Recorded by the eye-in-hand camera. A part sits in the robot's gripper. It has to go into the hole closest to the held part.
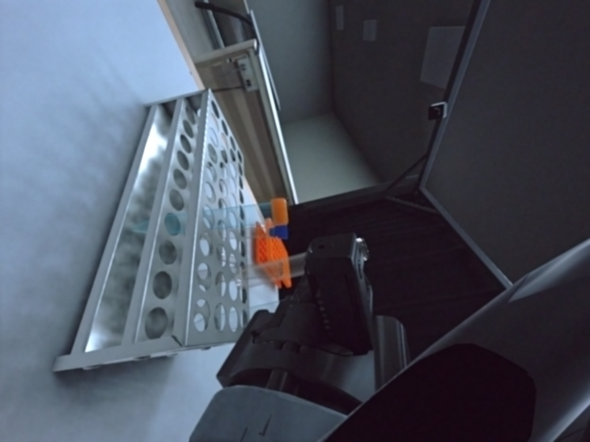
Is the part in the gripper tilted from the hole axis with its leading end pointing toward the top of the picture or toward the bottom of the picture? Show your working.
Leading end at [235, 280]
50 mm back along its center line: [297, 265]
If it were straight, that would be at [299, 268]
The difference has a component of 3.8 px toward the top of the picture
At about 1.38 px/mm, that's 3.8 / 1.38 = 2.8 mm
Its rear end leans asin(2.8 / 50) = 3° that way, so its leading end points toward the bottom of the picture
Final answer: down

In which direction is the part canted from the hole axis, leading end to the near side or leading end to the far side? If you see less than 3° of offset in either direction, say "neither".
far side
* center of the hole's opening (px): [221, 283]
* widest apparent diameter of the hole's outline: 25 px
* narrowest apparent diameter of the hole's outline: 11 px
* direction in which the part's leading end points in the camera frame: [-0.96, 0.27, 0.13]
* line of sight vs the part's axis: 63°
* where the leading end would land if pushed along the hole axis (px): [222, 283]
